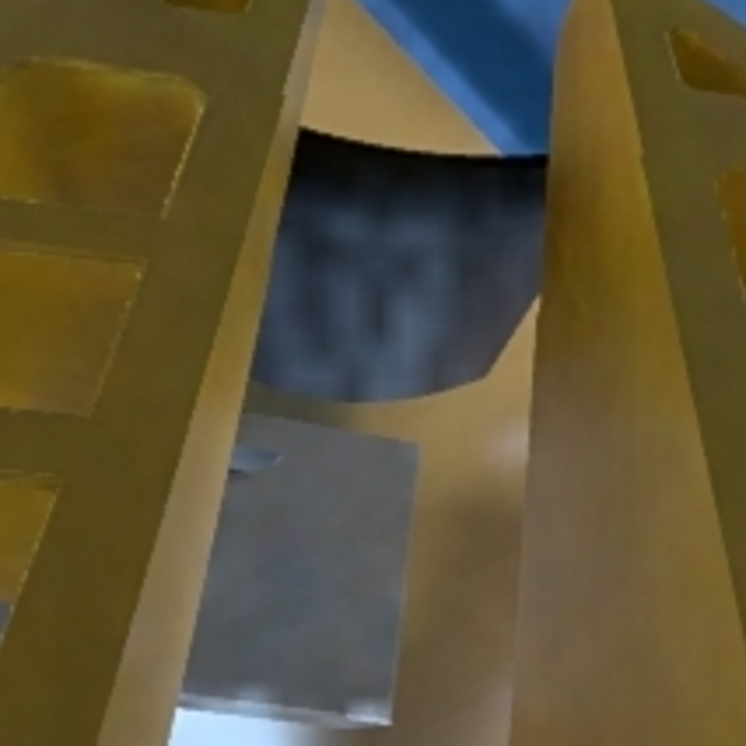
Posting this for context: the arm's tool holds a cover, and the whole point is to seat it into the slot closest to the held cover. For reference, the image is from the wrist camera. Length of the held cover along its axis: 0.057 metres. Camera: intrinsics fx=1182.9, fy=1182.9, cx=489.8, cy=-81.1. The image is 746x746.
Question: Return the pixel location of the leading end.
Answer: (329, 372)

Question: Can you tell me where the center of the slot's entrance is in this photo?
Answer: (180, 456)

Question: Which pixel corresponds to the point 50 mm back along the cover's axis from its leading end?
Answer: (382, 188)

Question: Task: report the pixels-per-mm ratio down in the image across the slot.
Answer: 5.9

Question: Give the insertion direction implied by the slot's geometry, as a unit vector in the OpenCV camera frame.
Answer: [-0.35, 0.55, 0.76]

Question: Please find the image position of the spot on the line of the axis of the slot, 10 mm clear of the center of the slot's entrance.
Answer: (189, 445)

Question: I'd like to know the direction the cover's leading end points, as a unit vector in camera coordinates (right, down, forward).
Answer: [-0.19, 0.60, 0.78]

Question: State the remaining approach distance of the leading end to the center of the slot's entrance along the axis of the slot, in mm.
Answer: Hard to tell from nearly end-on: probably 87 to 113 mm. A look from the side would settle it.

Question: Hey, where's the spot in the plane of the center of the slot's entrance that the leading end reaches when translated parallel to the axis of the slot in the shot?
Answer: (191, 517)

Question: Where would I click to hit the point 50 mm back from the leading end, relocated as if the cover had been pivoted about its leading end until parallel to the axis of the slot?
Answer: (476, 217)

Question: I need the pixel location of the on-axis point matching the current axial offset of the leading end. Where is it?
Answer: (307, 281)

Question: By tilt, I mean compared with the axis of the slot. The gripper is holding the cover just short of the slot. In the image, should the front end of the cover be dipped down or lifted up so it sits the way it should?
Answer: up

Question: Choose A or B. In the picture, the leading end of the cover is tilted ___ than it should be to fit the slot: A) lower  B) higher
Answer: A

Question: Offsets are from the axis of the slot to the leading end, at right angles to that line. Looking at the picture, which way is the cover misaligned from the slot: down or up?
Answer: Down

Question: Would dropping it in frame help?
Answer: No

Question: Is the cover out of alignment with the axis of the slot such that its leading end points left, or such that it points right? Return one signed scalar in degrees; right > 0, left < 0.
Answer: 9

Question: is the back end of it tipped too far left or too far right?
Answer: left
